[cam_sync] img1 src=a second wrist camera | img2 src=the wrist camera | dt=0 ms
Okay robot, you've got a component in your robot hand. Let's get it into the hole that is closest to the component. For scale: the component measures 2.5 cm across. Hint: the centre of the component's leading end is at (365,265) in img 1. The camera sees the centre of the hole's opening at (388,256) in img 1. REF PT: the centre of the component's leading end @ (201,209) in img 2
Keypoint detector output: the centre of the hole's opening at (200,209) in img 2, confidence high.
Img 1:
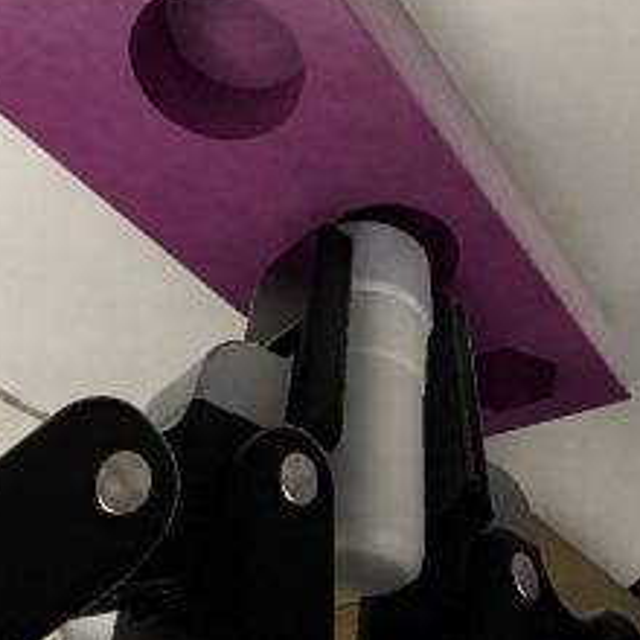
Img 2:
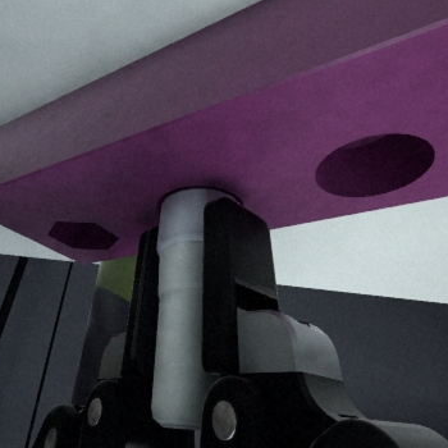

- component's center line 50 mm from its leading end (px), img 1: (349,562)
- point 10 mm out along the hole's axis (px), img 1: (388,296)
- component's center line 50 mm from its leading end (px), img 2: (195,418)
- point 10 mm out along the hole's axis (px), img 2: (199,238)
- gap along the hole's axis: 2.5 mm
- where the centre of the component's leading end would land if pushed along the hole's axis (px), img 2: (201,202)
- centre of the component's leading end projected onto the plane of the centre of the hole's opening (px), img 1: (366,256)

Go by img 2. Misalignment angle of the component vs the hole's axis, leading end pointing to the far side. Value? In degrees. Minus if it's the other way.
0

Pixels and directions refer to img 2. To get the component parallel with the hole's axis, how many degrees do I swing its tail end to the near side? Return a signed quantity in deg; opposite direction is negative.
0

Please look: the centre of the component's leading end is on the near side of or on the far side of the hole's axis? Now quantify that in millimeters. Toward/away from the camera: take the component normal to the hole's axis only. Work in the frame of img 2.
near side, 4.5 mm

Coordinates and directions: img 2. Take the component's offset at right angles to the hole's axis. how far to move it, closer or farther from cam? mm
farther, 4.5 mm
